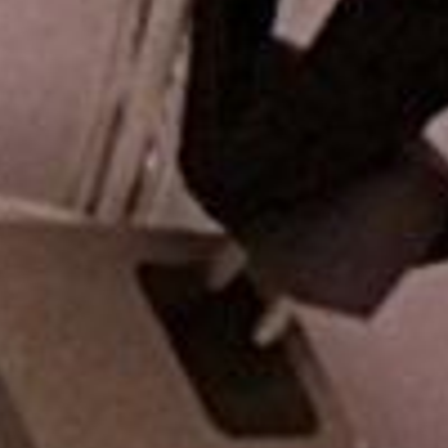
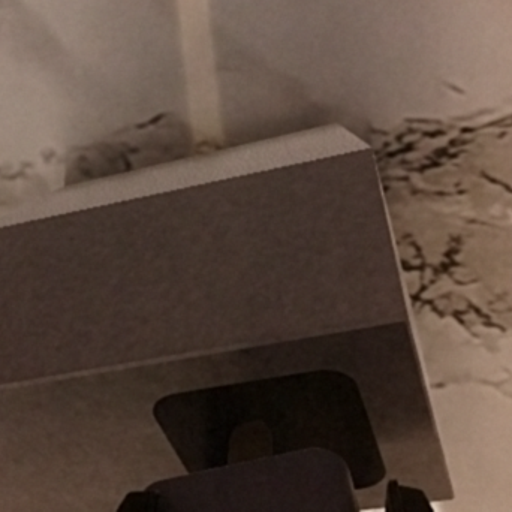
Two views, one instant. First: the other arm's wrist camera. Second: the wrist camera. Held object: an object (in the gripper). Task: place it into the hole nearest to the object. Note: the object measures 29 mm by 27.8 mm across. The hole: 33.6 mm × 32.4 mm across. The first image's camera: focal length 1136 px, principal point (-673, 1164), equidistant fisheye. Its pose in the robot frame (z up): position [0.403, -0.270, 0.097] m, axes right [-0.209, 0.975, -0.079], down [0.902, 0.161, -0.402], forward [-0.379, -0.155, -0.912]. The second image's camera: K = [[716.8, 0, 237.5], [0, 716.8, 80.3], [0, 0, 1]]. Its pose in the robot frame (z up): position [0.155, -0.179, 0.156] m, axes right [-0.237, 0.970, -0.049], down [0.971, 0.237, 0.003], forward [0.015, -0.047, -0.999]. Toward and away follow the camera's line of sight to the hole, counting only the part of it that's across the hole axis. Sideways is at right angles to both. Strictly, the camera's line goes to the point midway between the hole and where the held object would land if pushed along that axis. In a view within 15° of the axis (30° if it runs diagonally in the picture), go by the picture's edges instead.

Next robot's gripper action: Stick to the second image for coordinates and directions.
Swing the object's rear end 18° further from the camera, pivoting on its leading end. Shift the object 2 mm to the right and 4 mm further from the camera. Then slide it straight in.
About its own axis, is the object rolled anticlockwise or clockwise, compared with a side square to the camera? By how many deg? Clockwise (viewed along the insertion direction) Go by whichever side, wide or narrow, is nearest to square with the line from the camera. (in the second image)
Anticlockwise, 14°
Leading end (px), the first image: (234, 313)
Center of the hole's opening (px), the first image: (232, 348)
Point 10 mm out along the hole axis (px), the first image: (267, 324)
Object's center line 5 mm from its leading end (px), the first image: (248, 293)
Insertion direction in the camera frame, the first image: [0.03, -0.15, 0.99]
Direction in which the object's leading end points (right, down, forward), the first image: [0.04, 0.16, 0.99]
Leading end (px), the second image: (261, 459)
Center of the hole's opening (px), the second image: (273, 443)
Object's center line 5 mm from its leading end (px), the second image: (261, 485)
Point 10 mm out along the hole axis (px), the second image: (274, 508)
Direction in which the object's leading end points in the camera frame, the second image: [0.02, -0.25, 0.97]
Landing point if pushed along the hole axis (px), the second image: (261, 428)
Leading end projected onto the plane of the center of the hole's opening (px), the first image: (217, 324)
